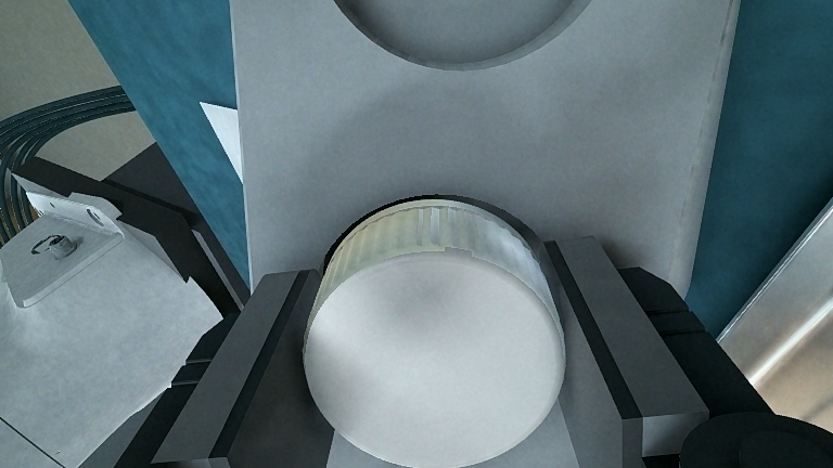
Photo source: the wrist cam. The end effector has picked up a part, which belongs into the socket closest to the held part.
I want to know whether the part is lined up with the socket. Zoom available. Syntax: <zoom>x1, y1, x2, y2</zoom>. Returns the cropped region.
<zoom>180, 38, 610, 468</zoom>
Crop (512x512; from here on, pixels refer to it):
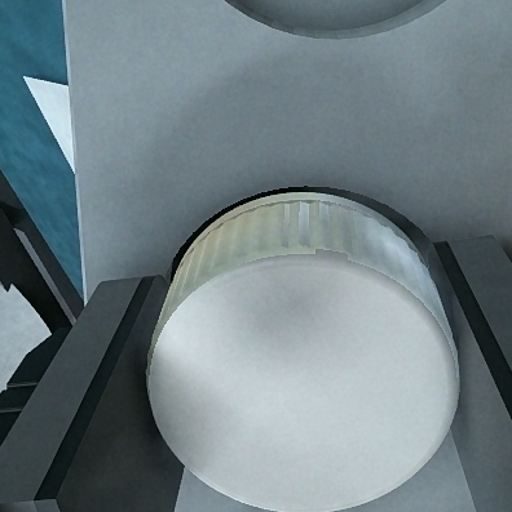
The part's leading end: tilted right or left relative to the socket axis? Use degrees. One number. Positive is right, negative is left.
0.5
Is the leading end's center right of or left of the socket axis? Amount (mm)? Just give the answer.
left, 0.6 mm
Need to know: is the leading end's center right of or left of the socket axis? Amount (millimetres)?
left, 0.6 mm
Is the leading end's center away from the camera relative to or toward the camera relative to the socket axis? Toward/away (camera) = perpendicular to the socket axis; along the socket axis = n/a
toward
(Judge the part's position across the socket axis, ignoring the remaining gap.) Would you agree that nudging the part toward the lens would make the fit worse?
Yes
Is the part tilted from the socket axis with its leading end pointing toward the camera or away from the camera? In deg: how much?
away, 0.1°
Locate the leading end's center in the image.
(302, 317)
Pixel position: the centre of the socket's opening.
(307, 329)
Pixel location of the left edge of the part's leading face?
(170, 319)
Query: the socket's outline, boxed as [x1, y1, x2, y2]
[157, 186, 459, 451]
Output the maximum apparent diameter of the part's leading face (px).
267 px
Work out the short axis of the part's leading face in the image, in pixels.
235 px
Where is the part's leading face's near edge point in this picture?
(299, 191)
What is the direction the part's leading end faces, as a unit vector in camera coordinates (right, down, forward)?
[0.03, -0.37, 0.93]
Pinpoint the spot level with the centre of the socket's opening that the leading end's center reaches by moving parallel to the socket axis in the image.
(302, 306)
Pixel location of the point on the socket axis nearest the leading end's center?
(307, 341)
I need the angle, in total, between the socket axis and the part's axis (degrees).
0.5°
